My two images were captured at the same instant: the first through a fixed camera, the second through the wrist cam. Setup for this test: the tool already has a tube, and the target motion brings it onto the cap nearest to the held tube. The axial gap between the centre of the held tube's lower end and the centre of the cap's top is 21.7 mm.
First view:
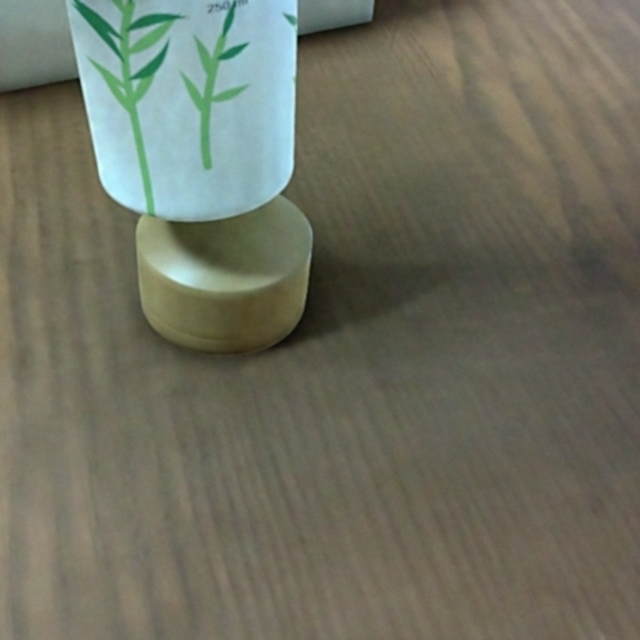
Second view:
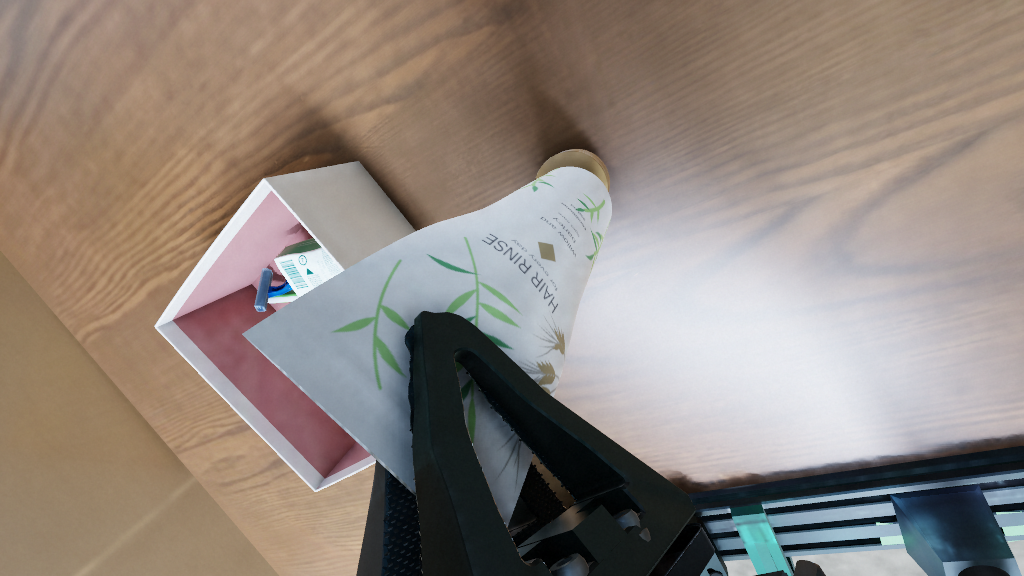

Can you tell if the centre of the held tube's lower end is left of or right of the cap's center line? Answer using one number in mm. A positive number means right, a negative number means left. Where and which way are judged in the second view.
4.2
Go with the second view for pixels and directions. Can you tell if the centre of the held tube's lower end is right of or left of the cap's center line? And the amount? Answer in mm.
right, 4.2 mm
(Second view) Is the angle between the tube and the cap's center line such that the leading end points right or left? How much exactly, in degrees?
right, 4°
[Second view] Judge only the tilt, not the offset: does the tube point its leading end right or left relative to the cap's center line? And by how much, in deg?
right, 4°
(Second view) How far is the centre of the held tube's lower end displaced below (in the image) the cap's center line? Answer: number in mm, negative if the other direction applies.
6.4
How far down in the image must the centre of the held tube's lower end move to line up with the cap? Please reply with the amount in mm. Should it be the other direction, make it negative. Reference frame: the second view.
-6.4
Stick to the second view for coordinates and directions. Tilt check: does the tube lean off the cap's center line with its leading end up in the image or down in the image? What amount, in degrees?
up, 5°
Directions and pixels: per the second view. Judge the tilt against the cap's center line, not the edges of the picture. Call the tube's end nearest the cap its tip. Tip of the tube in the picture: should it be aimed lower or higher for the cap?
lower
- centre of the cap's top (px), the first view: [224, 232]
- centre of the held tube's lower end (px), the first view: [197, 171]
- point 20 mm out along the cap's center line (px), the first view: [225, 172]
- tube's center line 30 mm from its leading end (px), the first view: [189, 62]
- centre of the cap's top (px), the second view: [570, 190]
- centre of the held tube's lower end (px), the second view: [570, 208]
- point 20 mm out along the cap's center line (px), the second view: [564, 196]
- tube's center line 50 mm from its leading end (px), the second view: [547, 238]
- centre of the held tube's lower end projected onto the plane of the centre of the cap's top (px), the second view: [575, 201]
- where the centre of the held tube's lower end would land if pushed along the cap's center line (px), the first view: [197, 236]
